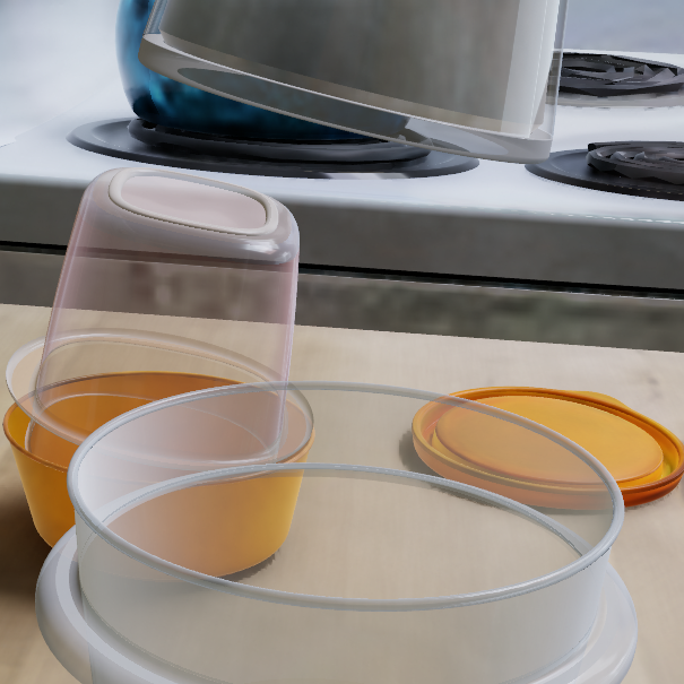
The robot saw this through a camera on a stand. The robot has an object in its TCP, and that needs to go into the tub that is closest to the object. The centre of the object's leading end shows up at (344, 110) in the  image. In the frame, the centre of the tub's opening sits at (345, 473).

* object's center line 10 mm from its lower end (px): (360, 39)
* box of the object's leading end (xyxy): [136, 58, 547, 165]
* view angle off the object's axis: 85 deg
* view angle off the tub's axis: 67 deg
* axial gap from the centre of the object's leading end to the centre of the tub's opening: 52 mm
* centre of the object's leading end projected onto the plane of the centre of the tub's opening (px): (323, 436)
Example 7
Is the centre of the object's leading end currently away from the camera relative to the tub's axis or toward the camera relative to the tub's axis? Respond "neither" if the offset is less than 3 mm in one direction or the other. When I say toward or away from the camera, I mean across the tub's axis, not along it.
away
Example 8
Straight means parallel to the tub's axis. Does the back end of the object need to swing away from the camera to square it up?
No
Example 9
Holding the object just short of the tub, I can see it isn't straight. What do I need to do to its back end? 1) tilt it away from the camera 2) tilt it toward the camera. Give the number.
2
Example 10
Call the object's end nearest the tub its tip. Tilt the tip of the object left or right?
Right
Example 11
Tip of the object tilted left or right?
Left
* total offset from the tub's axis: 16 mm
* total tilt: 11 deg
